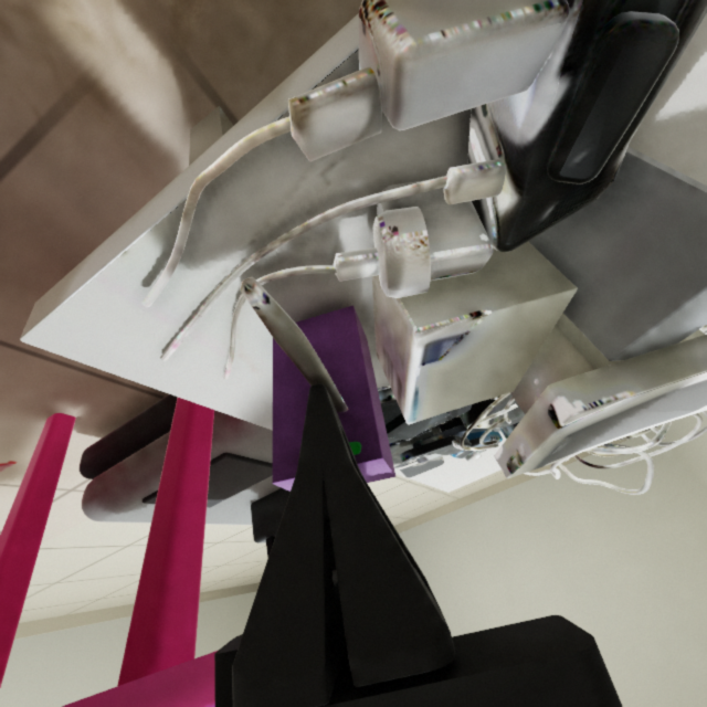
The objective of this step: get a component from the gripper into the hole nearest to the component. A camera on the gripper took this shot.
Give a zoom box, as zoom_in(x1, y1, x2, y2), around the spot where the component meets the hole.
zoom_in(280, 370, 400, 490)
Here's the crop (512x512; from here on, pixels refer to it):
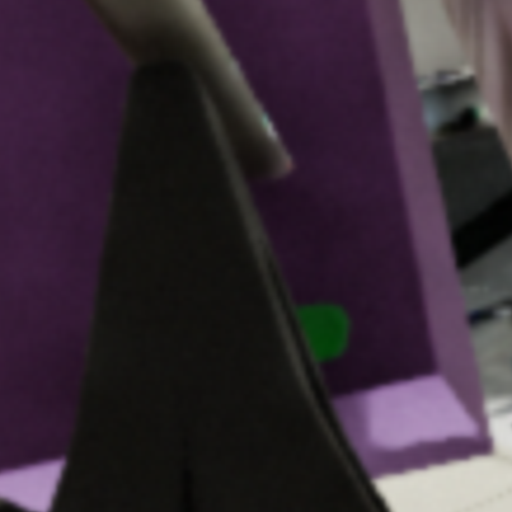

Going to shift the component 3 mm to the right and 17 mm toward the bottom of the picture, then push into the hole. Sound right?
Not yet. Tilt the component's tail end 3.9° toward the bottom of the picture, pivoting on its leading end. Then make that move, and slide it straight in.

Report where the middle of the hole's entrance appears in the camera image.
[293, 337]

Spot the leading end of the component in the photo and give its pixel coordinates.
[258, 175]

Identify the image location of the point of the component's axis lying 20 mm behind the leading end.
[189, 79]

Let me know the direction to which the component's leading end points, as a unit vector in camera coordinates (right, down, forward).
[0.29, 0.58, 0.76]

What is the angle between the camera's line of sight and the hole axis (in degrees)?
22.9

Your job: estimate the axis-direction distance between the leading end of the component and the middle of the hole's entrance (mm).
1

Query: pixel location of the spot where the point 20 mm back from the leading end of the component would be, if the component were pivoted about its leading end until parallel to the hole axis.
[194, 92]

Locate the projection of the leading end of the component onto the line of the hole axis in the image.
[289, 333]

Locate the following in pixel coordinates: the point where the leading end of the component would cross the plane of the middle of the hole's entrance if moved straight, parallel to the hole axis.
[262, 180]
